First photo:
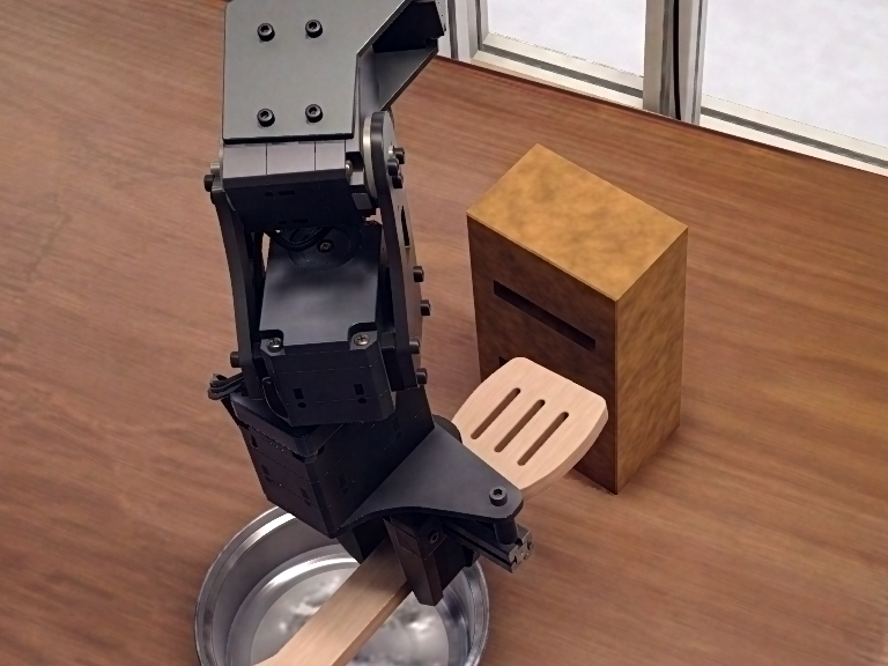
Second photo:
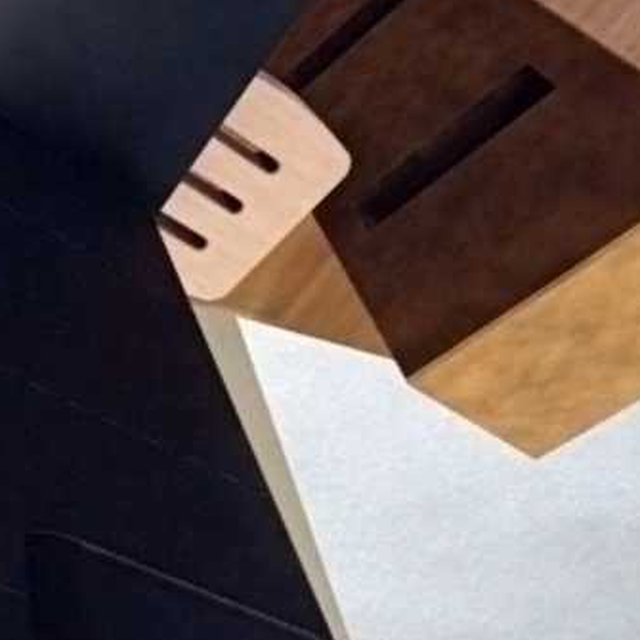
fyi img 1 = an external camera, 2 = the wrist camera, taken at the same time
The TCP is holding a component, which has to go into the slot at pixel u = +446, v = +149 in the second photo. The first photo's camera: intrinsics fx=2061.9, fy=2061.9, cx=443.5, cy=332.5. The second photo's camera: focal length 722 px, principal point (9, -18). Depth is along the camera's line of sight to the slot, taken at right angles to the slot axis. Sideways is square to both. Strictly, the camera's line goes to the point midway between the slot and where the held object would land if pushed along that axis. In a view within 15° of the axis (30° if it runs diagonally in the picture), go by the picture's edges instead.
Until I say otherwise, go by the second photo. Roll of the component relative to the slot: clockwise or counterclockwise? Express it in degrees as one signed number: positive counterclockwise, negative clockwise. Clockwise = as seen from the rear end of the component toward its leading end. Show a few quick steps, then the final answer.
Across its leading end, its midline runs from (211, 290) to (347, 156)
Matched to the slot, that would run from (208, 282) to (352, 164)
So it's rolled about 7° counterclockwise
Final answer: 7

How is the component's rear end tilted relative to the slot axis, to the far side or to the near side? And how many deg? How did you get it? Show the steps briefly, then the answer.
Leading end at (277, 226)
10 mm back along its center line: (239, 201)
If it were straight, that would be at (239, 201)
The difference has a component of 1.2 px to the far side
At about 4.01 px/mm, that's 1.2 / 4.01 = 0.3 mm
Its rear end leans asin(0.3 / 10) = 2° that way, so its leading end points to the near side
Final answer: far side, 2°

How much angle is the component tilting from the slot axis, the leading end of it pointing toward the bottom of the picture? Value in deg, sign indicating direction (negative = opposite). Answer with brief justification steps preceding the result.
Leading end at (277, 226)
10 mm back along its center line: (239, 201)
If it were straight, that would be at (239, 201)
The difference has a component of 0.2 px toward the top of the picture
At about 5.5 px/mm, that's 0.2 / 5.5 = 0.0 mm
Its rear end leans asin(0.0 / 10) = 0° that way
Final answer: 0
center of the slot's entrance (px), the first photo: (543, 316)
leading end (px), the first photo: (565, 383)
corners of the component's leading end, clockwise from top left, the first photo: (520, 353), (608, 399), (611, 413), (523, 367)
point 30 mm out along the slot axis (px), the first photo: (488, 373)
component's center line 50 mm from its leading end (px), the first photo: (468, 489)
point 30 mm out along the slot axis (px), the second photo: (346, 73)
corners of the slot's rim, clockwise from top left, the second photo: (350, 202), (526, 63), (557, 87), (369, 231)
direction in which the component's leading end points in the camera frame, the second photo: [0.79, 0.55, 0.27]
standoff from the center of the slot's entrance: 24.3 mm
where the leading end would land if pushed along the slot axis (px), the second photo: (361, 280)
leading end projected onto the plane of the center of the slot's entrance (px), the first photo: (610, 335)

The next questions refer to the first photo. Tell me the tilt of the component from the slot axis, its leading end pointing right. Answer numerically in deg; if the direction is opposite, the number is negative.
-1
